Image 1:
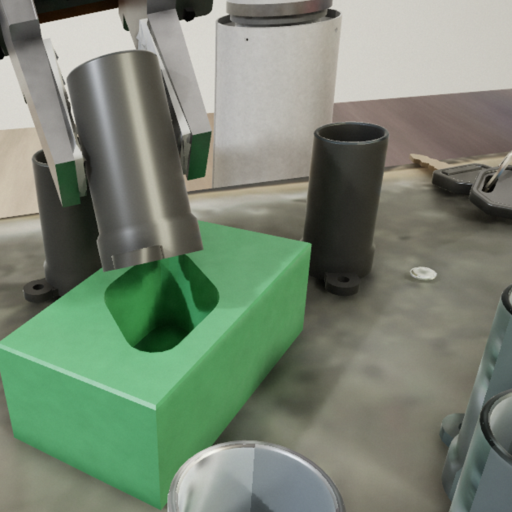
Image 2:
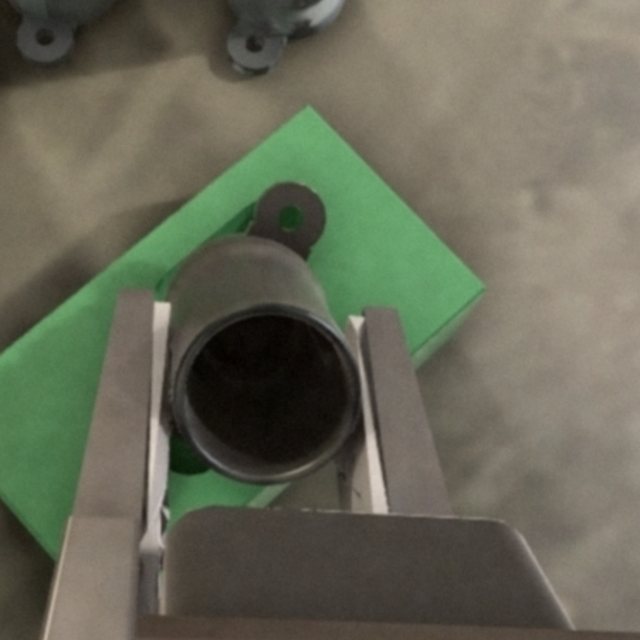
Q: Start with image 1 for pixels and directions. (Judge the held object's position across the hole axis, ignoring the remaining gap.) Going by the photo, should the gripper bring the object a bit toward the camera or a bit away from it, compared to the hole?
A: A bit away from the camera, 1 mm.
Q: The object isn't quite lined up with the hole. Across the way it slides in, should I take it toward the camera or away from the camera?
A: away
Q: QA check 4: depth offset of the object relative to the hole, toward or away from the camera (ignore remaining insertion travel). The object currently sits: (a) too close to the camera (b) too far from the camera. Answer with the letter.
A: a
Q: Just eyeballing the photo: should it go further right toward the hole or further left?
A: It should go further right.
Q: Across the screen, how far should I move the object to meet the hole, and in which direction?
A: 1 mm to the right
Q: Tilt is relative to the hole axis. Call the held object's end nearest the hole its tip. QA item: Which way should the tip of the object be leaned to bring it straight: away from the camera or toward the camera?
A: The tip should be leaned 27.5° away from the camera.
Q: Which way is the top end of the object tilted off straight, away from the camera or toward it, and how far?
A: Away from the camera, 27.5 degrees
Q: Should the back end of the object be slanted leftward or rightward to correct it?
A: It should be slanted rightward.
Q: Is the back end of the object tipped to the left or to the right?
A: left
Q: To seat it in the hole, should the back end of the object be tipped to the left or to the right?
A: right
